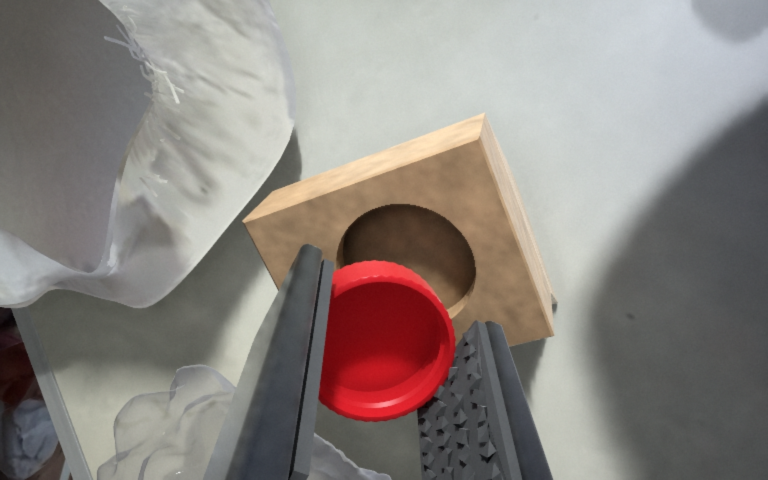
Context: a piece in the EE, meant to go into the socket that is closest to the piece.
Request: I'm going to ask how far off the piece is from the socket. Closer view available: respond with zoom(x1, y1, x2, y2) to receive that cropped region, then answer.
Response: zoom(230, 40, 600, 410)
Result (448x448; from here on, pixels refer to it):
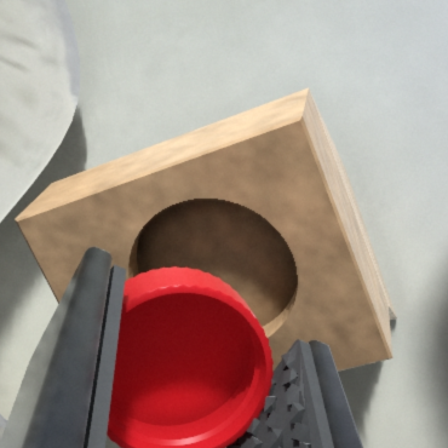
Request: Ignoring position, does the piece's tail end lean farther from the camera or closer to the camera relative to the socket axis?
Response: closer
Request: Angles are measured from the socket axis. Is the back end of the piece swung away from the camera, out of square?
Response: No
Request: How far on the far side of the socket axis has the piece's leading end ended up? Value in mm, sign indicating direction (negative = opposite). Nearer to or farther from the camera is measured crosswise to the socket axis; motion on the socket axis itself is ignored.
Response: -1.4
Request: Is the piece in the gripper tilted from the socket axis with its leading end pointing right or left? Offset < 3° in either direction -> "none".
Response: left
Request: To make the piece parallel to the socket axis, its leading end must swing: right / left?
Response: right
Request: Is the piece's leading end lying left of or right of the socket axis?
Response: left
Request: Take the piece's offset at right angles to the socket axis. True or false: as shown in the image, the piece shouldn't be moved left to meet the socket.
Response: True
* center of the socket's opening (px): (211,278)
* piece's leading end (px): (171,349)
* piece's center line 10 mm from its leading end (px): (179,373)
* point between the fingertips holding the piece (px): (179,357)
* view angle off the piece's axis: 23°
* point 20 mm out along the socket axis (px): (194,326)
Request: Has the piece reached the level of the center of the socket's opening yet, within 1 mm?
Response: no
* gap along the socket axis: 31.7 mm
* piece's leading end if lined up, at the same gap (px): (181,360)
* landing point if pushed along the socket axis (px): (203,269)
